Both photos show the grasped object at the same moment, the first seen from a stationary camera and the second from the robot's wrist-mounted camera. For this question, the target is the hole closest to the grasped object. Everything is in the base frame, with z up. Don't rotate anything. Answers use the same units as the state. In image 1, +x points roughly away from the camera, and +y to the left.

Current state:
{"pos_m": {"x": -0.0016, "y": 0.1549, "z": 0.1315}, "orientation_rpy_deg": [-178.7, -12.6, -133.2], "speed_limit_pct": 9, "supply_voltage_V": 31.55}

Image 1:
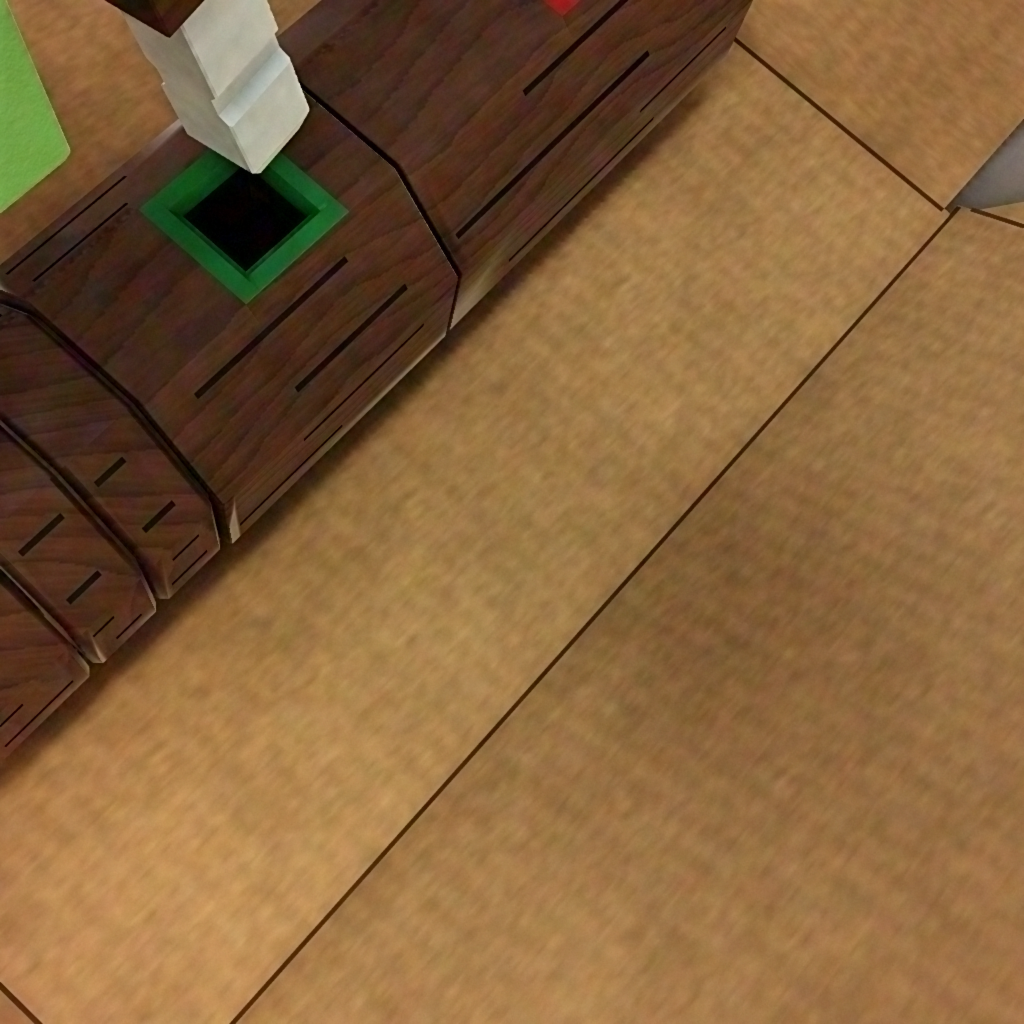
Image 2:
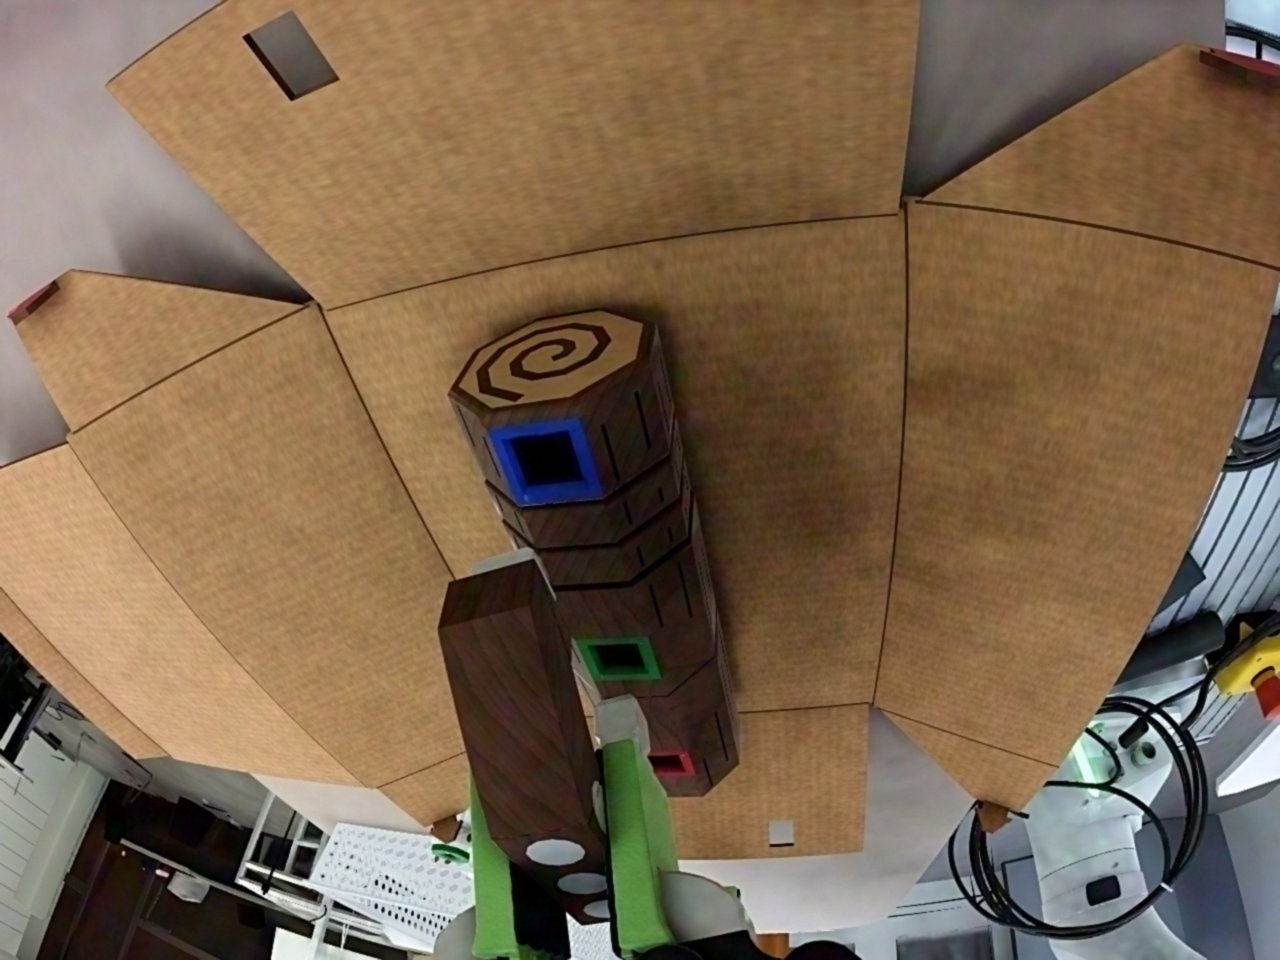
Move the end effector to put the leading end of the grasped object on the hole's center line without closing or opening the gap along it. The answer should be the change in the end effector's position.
{"x": -0.0033, "y": 0.0021, "z": 0.0000}
